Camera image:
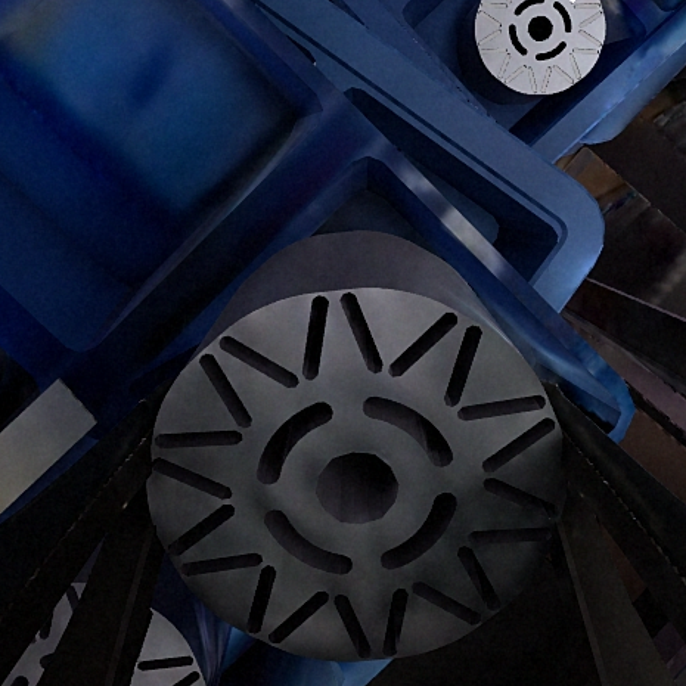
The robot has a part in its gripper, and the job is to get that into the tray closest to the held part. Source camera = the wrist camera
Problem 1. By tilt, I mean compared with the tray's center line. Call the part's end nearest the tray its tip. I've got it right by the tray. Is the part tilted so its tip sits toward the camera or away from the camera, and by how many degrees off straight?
Tip toward the camera, 6°
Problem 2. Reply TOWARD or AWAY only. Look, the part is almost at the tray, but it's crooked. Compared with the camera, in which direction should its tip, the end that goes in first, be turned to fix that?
AWAY
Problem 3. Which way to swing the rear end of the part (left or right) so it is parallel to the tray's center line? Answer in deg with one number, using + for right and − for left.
1
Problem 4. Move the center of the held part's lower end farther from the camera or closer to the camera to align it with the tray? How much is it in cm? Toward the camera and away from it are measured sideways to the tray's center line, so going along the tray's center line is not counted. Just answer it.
farther, 1.50 cm
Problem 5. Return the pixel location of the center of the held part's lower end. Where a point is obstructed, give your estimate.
(354, 365)
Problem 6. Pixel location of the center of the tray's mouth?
(376, 404)
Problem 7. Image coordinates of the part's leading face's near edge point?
(338, 230)
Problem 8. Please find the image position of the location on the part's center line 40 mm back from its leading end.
(357, 485)
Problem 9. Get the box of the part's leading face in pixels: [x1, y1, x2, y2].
[216, 231, 492, 488]
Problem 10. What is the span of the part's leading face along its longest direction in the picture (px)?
278 px
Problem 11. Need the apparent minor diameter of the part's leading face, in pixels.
255 px
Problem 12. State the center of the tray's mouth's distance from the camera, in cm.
14.0 cm
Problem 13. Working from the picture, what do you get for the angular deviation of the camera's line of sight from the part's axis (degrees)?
30 degrees
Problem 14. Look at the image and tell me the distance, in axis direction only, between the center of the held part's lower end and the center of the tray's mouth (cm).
0.70 cm
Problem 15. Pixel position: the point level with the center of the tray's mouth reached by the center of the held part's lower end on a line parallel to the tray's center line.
(353, 355)
